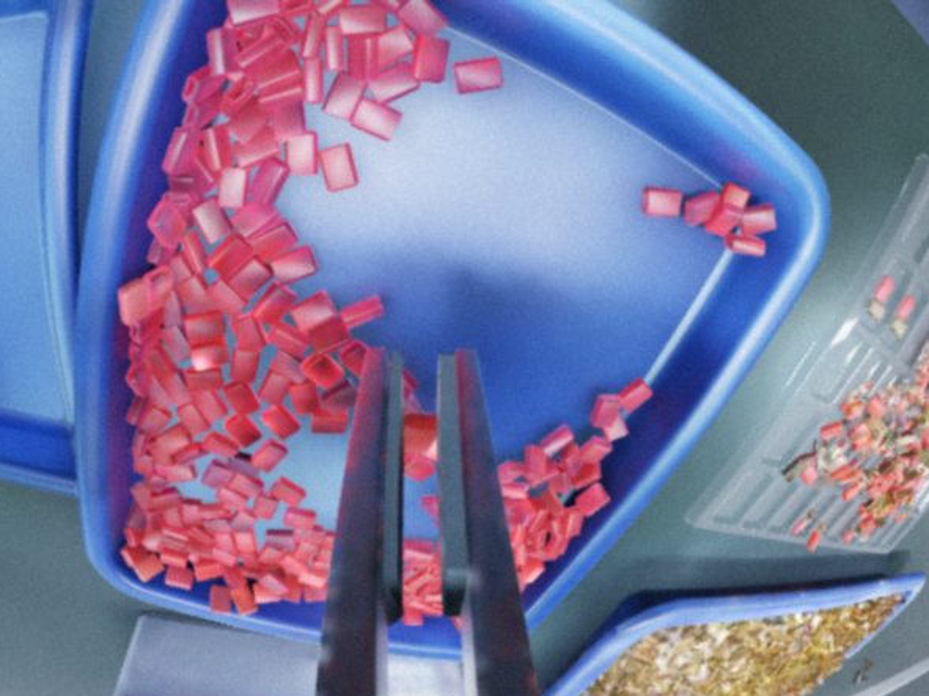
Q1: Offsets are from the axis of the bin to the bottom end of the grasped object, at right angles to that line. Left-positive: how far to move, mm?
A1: 4.9 mm
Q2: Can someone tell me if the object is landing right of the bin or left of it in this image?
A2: It's landing right of it.
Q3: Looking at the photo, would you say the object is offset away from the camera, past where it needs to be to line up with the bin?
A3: No
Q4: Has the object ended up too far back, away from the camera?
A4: No
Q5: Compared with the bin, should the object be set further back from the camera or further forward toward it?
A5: Further back
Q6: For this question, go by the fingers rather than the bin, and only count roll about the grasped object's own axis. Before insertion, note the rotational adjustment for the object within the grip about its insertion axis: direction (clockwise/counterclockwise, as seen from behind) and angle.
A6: Counterclockwise, 13°
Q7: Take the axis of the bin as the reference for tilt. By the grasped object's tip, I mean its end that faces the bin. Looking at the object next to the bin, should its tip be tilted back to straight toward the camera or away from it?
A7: Its tip should be tilted back away from the camera.
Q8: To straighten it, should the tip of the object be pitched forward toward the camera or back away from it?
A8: The tip should be pitched back away from the camera.
